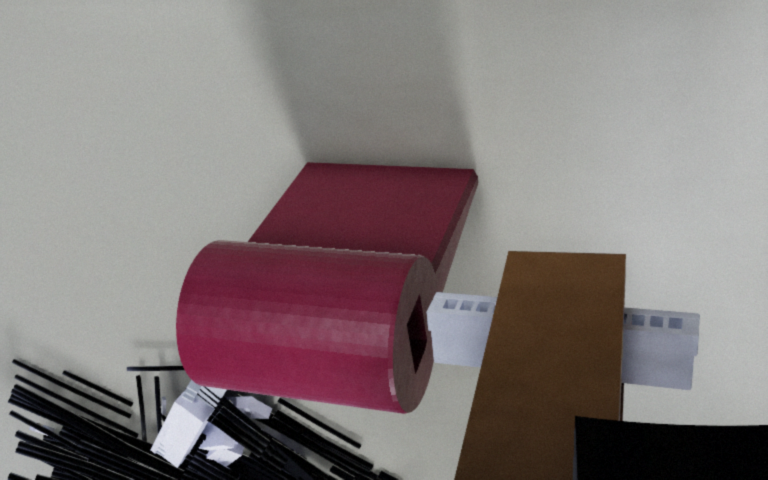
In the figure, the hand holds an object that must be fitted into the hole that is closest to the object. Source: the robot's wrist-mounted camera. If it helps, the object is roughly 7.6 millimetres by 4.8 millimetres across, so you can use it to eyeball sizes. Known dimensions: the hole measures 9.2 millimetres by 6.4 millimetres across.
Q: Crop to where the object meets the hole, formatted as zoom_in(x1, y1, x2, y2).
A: zoom_in(290, 120, 650, 480)
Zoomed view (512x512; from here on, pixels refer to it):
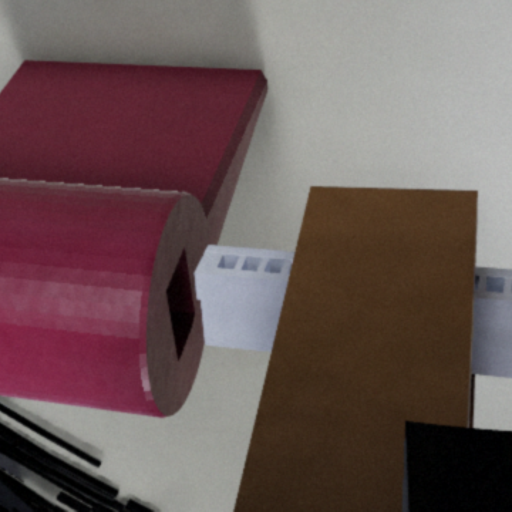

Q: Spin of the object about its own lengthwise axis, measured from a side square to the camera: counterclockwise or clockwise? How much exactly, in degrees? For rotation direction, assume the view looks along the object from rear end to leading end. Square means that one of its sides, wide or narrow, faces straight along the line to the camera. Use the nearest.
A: counterclockwise, 34.3 degrees

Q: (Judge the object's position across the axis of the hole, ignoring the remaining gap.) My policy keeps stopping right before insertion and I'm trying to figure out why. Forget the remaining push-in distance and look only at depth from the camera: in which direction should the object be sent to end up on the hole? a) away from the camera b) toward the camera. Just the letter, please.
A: a

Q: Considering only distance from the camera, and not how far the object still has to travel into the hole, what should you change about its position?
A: Move it farther from the camera

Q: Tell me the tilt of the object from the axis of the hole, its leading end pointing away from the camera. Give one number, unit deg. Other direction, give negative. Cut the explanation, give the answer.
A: 0.3

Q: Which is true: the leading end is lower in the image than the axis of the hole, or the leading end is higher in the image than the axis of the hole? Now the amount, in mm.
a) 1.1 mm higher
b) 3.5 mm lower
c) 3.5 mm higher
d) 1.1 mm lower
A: a

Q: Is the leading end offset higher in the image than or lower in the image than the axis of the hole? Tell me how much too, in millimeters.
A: higher, 1.1 mm

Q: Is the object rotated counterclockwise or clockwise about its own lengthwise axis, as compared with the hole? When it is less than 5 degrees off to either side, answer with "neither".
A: clockwise

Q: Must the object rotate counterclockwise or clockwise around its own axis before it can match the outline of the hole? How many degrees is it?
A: counterclockwise, 9.5 degrees

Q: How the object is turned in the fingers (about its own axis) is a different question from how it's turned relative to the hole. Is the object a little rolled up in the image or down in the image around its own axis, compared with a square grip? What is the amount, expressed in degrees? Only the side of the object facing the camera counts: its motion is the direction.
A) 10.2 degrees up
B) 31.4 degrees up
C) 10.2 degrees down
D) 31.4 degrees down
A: A

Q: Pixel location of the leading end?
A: (203, 294)

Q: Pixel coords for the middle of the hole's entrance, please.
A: (181, 304)

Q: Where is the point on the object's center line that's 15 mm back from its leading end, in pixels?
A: (375, 310)

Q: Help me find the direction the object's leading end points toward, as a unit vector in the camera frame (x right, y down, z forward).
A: [-0.94, -0.06, 0.33]

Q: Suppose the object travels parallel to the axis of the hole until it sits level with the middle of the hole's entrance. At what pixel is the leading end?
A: (158, 289)

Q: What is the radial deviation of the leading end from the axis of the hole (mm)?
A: 7.8 mm
